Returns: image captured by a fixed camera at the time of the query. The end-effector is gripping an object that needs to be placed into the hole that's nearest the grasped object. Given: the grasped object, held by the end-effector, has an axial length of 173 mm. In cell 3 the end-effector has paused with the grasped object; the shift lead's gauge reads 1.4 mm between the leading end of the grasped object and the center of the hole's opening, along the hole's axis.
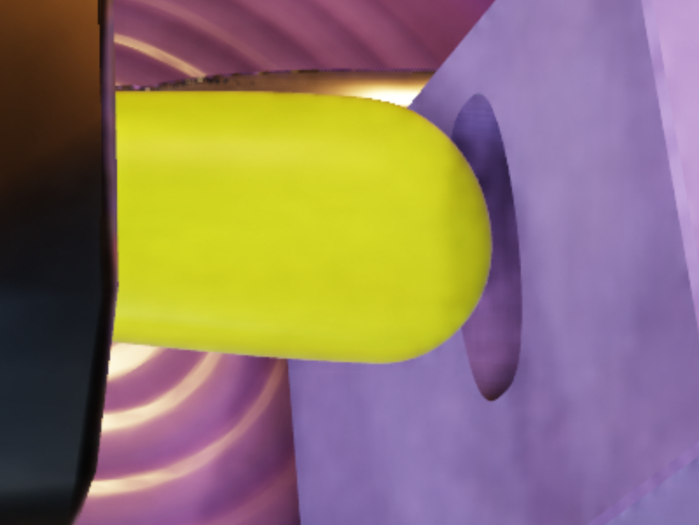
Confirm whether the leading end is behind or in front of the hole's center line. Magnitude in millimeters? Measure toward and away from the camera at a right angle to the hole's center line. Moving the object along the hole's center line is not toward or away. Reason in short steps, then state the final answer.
Leading end at [487, 232], hole at [483, 243]
Gap along the axis ≈ 1.4 mm
Pushed straight in, it lands at [502, 233]
Its miss has a component of 17.7 px toward the viewer
Scale that way ≈ 4.9 px/mm
Offset = 17.7 / 4.9 = 3.6 mm
Answer: 3.6 mm in front
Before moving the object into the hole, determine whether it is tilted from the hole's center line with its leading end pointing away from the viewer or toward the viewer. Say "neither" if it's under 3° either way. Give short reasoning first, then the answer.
If it were straight, the object would be seen about 65° from end-on
It's seen about 67° from end-on
Its back end leans 67 - 65 = 2° away from the viewer, so its leading end points toward the viewer
Answer: neither
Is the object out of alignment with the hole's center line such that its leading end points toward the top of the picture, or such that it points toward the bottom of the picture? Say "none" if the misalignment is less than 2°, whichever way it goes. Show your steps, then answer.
Leading end at [487, 232]
20 mm back along its center line: [260, 220]
If it were straight, that would be at [262, 217]
The difference has a component of 3.3 px toward the bottom of the picture
At about 12.48 px/mm, that's 3.3 / 12.48 = 0.3 mm
Its back end leans asin(0.3 / 20) = 1° that way, so its leading end points toward the top of the picture
Answer: none
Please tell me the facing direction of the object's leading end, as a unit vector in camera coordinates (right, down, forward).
[0.91, 0.10, 0.41]
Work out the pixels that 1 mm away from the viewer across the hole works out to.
4.8
